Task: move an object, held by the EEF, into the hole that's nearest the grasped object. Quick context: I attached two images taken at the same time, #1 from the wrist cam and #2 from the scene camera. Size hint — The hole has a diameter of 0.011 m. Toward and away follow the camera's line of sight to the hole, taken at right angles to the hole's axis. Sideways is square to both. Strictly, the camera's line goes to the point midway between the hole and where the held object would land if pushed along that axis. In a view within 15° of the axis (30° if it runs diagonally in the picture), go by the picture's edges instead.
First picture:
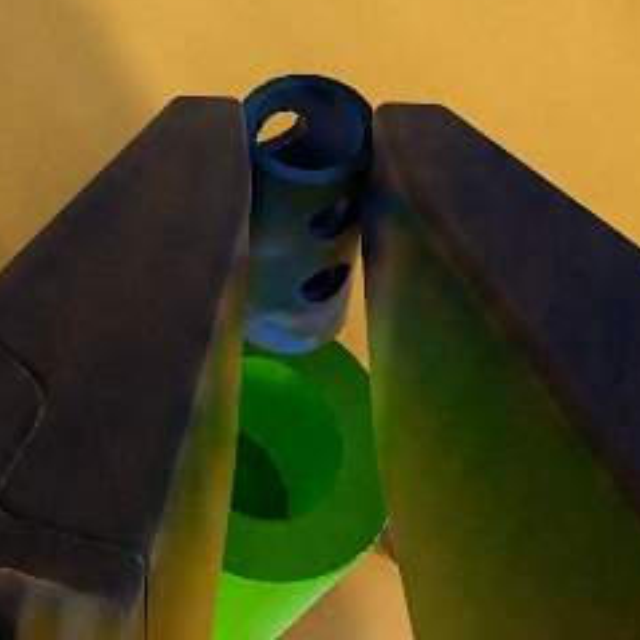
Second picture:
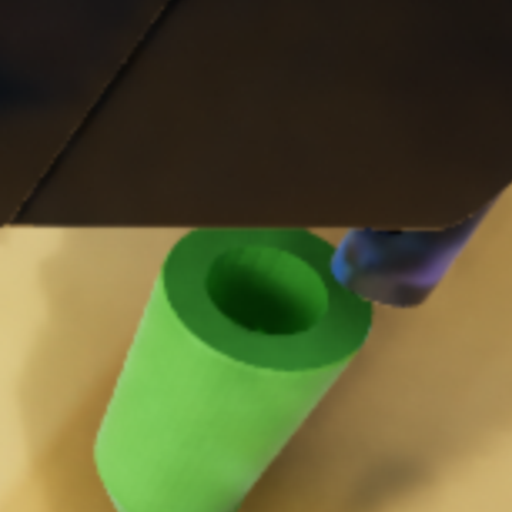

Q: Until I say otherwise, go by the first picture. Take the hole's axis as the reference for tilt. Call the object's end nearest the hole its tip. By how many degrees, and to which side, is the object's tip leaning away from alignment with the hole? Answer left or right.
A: 16 degrees, right
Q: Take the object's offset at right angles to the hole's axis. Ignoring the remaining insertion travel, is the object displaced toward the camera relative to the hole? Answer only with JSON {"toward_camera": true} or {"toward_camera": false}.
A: {"toward_camera": false}
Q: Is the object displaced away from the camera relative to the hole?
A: Yes
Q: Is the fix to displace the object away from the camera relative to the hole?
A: No
